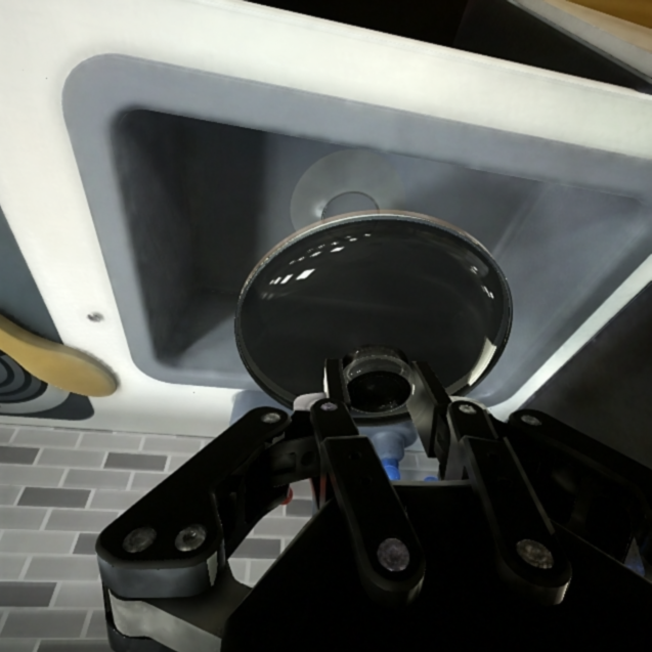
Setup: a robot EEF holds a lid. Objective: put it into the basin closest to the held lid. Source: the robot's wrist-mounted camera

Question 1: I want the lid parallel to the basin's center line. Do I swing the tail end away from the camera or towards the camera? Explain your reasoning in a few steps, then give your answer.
If it were straight, the lid would be seen about 49° from end-on
It's seen about 44° from end-on
Its tail end leans 49 - 44 = 5° towards the camera, so its leading end points away from the camera
So: Away
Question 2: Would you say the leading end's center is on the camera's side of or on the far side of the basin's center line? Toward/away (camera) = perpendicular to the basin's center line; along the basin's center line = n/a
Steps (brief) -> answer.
Leading end at (369, 333), basin at (365, 302)
Gap along the axis ≈ 27.1 mm
Pushed straight in, it lands at (364, 293)
Its miss has a component of 8.7 px towards the camera
Scale that way ≈ 1.38 px/mm
Offset = 8.7 / 1.38 = 6.3 mm
So: Camera's side
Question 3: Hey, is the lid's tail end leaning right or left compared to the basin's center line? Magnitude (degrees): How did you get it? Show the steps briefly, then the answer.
Leading end at (369, 333)
30 mm back along its center line: (376, 382)
If it were straight, that would be at (376, 386)
The difference has a component of 0.1 px left
At about 2.41 px/mm, that's 0.1 / 2.41 = 0.0 mm
Its tail end leans asin(0.0 / 30) = 0° that way
So: 0°
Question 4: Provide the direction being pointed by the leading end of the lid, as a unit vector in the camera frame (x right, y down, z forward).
[0.00, -0.68, 0.74]
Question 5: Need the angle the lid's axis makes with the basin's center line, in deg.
5°
